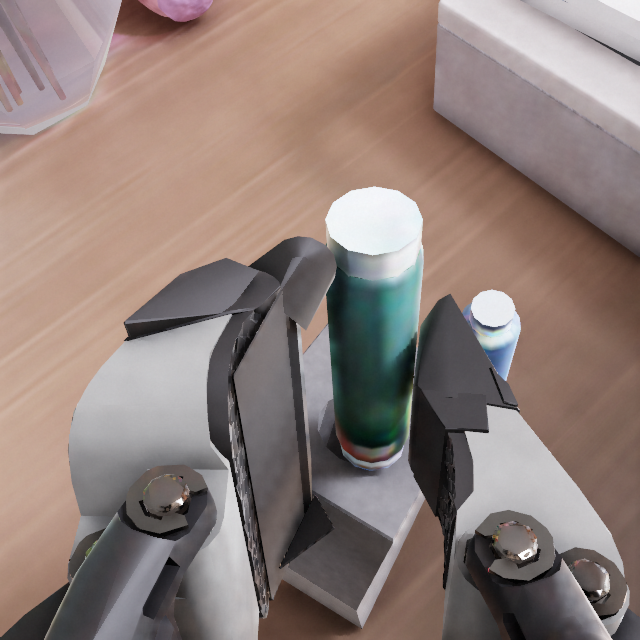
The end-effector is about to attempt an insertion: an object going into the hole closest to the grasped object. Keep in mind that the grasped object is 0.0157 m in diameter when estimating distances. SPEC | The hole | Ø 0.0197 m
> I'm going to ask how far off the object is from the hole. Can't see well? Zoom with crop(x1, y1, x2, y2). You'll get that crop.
crop(130, 200, 510, 580)
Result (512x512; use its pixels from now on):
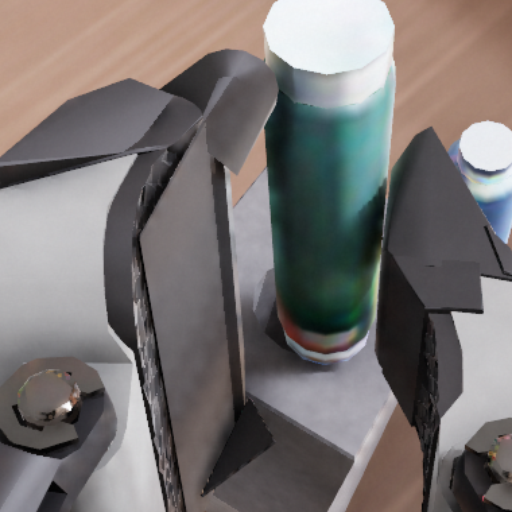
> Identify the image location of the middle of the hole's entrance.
(310, 307)
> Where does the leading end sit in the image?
(326, 324)
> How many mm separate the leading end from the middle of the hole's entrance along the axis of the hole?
3.2 mm
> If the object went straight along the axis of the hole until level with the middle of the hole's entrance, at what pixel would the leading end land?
(322, 335)
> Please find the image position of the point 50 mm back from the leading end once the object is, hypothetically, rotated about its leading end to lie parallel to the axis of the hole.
(412, 109)
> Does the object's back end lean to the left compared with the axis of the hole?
yes
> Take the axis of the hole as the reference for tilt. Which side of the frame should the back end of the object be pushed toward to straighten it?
Right
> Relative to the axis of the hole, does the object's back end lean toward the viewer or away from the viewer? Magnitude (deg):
toward, 8°
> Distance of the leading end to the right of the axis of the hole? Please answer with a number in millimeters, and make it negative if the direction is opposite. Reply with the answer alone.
3.5
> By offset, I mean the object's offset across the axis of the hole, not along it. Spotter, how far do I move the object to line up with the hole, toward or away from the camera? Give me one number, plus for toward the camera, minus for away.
-4.4 mm
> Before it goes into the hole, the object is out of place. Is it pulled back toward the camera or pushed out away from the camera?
Pulled back
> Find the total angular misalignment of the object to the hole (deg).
13°
